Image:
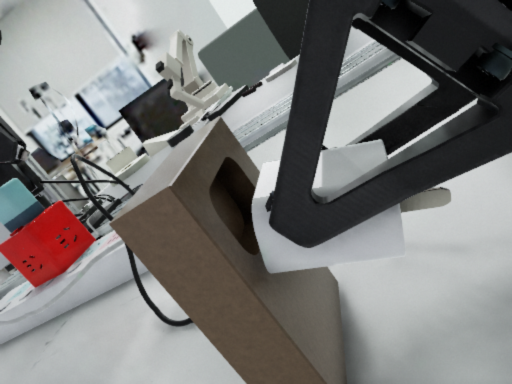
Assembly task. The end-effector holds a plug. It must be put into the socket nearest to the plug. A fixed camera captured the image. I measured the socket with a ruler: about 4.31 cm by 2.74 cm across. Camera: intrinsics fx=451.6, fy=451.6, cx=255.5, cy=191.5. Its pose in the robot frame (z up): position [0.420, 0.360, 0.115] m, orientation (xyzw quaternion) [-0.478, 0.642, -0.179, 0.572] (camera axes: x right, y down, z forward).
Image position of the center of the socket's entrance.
(241, 202)

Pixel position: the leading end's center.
(267, 213)

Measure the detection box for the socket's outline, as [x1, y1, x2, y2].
[209, 157, 266, 255]

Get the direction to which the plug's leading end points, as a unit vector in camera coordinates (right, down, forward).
[-0.96, 0.16, 0.23]

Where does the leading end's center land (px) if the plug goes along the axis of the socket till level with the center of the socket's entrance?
(252, 222)

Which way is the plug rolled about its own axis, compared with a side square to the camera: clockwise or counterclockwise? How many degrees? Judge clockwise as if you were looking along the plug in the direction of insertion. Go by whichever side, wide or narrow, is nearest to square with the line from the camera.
30° counterclockwise

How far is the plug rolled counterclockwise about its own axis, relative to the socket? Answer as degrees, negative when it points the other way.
4

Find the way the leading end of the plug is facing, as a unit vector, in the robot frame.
[0.04, 0.94, 0.35]

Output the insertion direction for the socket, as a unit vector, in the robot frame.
[0.00, 1.00, 0.00]

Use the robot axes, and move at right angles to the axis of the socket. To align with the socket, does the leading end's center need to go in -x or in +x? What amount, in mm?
3.0 mm +x

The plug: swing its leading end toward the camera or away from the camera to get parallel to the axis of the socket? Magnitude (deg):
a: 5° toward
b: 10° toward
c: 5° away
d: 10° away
c

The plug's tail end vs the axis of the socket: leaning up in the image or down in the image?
down

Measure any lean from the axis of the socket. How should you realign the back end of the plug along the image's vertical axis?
Tilt it up

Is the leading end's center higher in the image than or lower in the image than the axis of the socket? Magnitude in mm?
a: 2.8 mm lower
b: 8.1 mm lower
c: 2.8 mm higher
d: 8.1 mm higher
b

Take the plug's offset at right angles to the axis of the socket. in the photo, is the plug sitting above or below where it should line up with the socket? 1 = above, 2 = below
2

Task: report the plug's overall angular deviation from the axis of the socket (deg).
20
